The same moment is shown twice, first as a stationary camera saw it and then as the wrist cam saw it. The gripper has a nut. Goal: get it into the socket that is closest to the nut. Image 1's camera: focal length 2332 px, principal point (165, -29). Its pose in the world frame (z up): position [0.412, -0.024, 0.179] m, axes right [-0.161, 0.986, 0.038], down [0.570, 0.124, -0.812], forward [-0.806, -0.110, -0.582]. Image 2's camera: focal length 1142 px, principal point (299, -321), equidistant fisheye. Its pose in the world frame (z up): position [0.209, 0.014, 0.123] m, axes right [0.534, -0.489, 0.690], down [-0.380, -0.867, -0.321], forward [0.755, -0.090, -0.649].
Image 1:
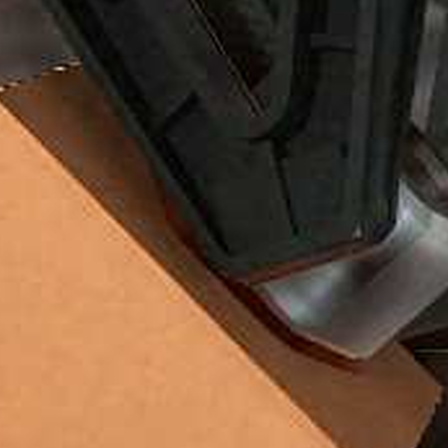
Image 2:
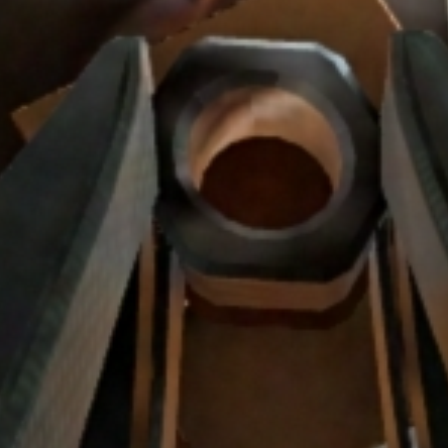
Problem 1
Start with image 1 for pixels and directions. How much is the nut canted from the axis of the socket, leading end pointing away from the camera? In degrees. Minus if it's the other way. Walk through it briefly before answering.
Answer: Leading end at (268, 261)
10 mm back along its center line: (352, 186)
If it were straight, that would be at (348, 180)
The difference has a component of 0.6 px nearer to the camera
At about 2.45 px/mm, that's 0.6 / 2.45 = 0.2 mm
Its back end leans asin(0.2 / 10) = 1° that way, so its leading end points further from the camera
Final answer: +1
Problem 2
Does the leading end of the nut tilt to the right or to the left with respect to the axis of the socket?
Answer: left
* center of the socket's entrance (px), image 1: (255, 266)
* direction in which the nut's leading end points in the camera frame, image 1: [-0.70, 0.67, 0.23]
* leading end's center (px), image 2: (267, 202)
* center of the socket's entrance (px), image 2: (268, 208)
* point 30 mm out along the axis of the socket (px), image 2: (264, 124)
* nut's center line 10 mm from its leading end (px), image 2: (265, 171)
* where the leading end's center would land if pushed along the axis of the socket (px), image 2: (267, 204)
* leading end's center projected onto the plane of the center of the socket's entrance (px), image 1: (258, 270)
